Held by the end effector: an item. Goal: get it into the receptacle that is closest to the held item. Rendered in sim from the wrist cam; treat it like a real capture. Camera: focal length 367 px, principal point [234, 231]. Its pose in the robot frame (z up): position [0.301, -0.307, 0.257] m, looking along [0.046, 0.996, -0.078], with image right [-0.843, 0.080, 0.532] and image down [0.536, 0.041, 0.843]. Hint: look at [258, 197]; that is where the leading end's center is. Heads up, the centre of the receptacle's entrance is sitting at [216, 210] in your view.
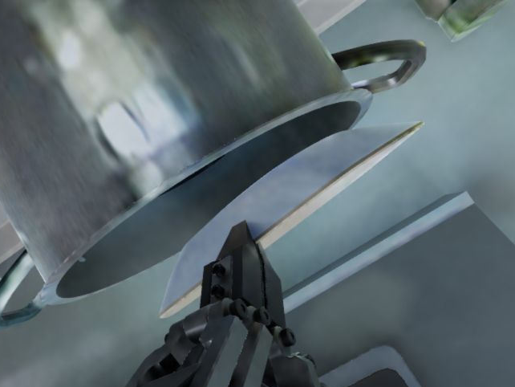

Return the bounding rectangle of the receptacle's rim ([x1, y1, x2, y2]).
[55, 100, 360, 297]
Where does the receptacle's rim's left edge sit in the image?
[83, 295]
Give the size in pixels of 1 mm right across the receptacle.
1.4
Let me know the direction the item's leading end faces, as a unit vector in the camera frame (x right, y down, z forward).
[-0.59, -0.80, 0.11]
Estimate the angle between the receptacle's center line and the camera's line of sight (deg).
81.3
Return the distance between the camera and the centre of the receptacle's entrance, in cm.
26.6 cm
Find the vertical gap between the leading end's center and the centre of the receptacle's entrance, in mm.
8.9
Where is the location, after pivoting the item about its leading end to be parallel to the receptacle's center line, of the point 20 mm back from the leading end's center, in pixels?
[273, 220]
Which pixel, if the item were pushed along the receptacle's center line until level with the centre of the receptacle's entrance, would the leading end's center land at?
[252, 186]
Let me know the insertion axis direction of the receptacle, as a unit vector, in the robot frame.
[0.00, 0.00, -1.00]
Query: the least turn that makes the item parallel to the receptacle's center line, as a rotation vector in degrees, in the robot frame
[-2, 4, 0]
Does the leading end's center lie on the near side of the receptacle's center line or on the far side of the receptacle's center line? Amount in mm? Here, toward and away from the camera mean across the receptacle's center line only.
Can't tell exactly from this view: somewhere between 13.0 mm to the near side and 6.0 mm to the far side. A closer look or another angle would help.
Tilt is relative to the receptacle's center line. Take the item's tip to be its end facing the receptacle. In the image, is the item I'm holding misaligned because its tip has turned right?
No
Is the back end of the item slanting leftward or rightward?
It slants rightward.
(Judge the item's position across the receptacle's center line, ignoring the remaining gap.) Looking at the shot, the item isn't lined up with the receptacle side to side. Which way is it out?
Right
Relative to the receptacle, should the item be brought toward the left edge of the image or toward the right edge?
It should be brought toward the left edge.
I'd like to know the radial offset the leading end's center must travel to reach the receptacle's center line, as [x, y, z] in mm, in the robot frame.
[30.8, 1.6, 0.0]
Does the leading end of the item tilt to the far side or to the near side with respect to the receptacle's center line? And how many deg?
1.6° to the far side
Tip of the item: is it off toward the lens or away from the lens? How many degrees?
Away from the lens, 1.6°
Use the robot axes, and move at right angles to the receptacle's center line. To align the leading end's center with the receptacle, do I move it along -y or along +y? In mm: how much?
Can't tell exactly from this view: probably between 15.0 mm -y and 4.0 mm +y. I'd look again from closer, or from another side.
